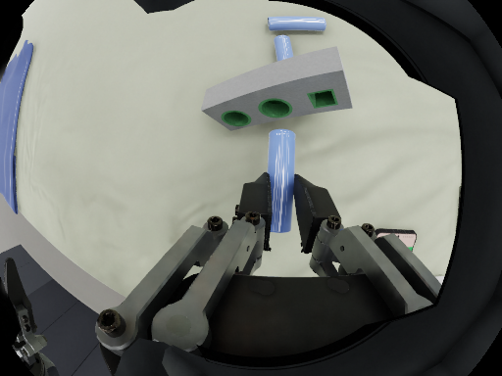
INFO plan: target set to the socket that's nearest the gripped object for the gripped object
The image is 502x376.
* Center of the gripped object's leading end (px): (282, 133)
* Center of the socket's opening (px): (275, 108)
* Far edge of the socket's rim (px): (275, 116)
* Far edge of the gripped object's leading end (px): (281, 137)
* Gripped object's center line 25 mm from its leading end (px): (280, 169)
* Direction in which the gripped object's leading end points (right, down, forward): [0.06, -1.00, 0.04]
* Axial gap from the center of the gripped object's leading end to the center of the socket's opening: 19.8 mm
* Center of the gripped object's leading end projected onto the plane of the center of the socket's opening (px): (283, 109)
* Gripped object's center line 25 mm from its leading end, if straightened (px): (280, 167)
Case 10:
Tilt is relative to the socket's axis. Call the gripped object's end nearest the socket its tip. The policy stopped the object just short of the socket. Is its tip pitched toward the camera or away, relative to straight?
Its tip is pitched toward the camera.
